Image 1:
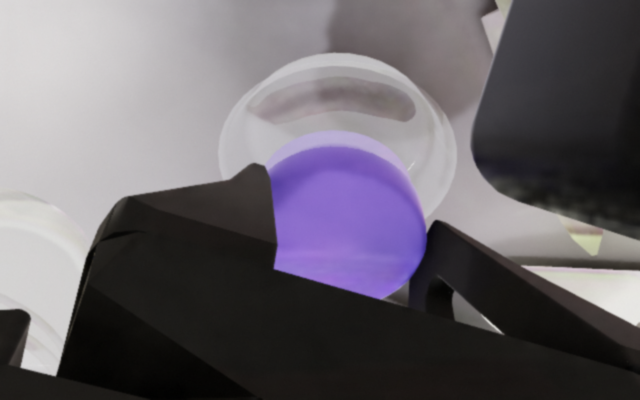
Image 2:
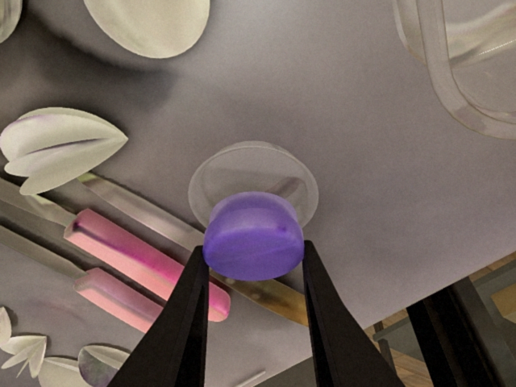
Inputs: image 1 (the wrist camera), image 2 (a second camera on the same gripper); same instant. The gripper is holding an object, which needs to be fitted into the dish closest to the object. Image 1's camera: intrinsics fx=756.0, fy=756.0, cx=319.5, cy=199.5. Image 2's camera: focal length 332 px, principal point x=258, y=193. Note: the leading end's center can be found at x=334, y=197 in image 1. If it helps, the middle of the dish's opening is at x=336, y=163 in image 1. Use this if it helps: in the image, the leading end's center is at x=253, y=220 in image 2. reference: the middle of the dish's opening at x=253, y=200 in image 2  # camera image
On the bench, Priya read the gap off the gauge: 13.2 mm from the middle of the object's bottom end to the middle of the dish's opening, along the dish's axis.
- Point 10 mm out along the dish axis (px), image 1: x=336, y=188
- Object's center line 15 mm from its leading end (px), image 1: x=334, y=235
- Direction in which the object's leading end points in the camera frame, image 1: [0.01, -0.57, 0.82]
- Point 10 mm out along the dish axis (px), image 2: x=252, y=215
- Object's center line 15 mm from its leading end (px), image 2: x=253, y=250
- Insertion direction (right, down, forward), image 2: [0.01, -0.65, 0.76]
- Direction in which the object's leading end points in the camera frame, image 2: [-0.02, -0.73, 0.68]
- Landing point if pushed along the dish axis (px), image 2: x=254, y=200
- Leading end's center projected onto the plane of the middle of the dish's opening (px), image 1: x=335, y=163
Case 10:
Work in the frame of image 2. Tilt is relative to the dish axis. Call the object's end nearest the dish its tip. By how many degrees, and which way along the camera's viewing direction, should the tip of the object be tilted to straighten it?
7° away from the camera
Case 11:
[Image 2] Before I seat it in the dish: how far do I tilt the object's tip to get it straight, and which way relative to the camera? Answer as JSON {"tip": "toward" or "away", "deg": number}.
{"tip": "away", "deg": 7}
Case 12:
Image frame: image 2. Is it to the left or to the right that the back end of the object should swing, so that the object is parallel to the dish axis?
Left
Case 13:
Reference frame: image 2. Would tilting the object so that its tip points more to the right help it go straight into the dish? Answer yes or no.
yes
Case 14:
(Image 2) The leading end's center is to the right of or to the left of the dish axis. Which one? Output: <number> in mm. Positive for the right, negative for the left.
0
